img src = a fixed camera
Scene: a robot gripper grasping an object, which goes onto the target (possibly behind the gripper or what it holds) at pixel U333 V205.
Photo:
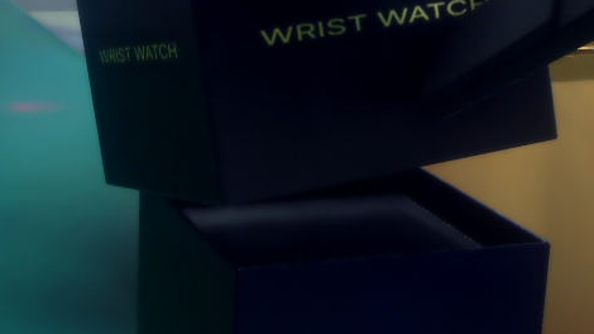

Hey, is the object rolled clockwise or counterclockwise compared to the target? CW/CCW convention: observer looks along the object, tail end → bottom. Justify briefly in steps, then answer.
Across its bottom, its midline runs from (157, 195) to (464, 134)
Matched to the target, that would run from (154, 194) to (470, 134)
So it's rolled about 4° counterclockwise
So: Counterclockwise
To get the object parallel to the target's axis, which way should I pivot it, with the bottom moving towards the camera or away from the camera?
Away
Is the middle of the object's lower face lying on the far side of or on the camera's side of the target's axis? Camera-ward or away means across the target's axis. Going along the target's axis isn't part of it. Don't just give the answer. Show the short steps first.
Bottom at (318, 163), target at (333, 205)
Gap along the axis ≈ 15.3 mm
Pushed straight on, it lands at (315, 217)
Its miss has a component of 12.6 px towards the camera
Scale that way ≈ 1.07 px/mm
Offset = 12.6 / 1.07 = 11.8 mm
So: Camera's side
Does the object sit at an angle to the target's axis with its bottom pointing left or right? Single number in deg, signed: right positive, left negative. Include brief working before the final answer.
Bottom at (318, 163)
30 mm back along its center line: (302, 52)
If it were straight, that would be at (323, 52)
The difference has a component of 21.9 px left
At about 3.79 px/mm, that's 21.9 / 3.79 = 5.8 mm
Its tail end leans asin(5.8 / 30) = 11° that way, so its bottom points right
So: +11
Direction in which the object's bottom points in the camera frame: [0.15, 0.98, 0.12]
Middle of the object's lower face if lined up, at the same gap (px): (336, 152)
